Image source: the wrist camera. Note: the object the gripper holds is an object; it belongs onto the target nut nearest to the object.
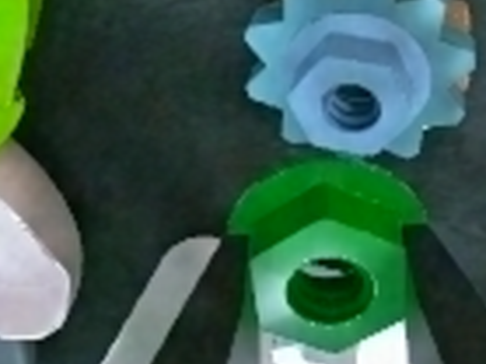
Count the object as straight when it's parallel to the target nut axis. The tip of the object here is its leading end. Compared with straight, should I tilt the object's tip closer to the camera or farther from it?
Closer to the camera.
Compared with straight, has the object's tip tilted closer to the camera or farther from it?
Farther from the camera.
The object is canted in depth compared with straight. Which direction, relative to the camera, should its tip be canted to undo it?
Toward the camera
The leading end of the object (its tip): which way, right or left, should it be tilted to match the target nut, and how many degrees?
Right, 7.8°
